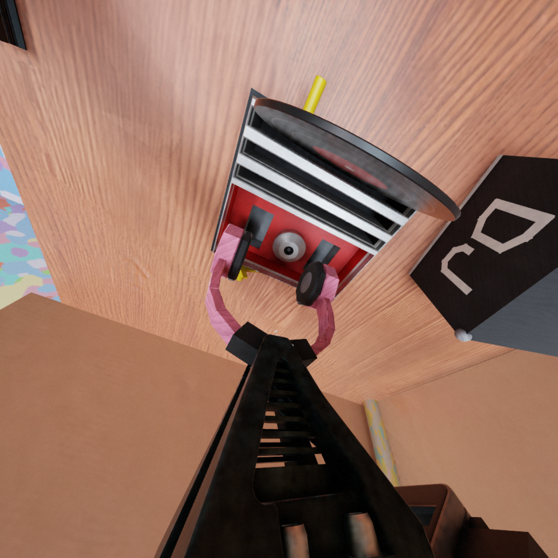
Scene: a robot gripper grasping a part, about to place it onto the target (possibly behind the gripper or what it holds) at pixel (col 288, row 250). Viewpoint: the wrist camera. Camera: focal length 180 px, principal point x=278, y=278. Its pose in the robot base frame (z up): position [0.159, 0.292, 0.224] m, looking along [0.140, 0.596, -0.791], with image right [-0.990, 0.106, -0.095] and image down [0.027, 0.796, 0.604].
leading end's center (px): x=276, y=258
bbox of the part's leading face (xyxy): [223, 228, 326, 283]
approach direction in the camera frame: [0.10, -0.60, 0.79]
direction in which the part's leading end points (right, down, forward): [0.02, -0.61, 0.79]
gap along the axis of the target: 19 mm
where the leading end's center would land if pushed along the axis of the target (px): x=278, y=250

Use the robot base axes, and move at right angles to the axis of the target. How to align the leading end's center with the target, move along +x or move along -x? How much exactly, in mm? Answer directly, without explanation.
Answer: -x, 11 mm

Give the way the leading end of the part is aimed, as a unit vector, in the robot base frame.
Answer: [0.08, -0.02, -1.00]

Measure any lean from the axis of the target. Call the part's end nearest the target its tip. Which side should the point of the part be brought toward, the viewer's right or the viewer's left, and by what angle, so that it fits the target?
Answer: The viewer's right, 5°

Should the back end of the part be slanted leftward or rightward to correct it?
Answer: It should be slanted leftward.

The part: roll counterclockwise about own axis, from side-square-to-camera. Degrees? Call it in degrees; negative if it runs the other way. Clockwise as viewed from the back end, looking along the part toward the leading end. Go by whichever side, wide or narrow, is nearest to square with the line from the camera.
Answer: -22

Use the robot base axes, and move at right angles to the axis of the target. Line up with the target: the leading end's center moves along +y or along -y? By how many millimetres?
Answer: +y, 2 mm

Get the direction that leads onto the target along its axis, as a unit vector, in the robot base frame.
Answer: [0.00, 0.00, -1.00]

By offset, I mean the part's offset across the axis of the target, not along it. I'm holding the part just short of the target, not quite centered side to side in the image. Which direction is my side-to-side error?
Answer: Leftward.

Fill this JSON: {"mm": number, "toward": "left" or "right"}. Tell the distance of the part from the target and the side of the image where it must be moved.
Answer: {"mm": 11, "toward": "right"}
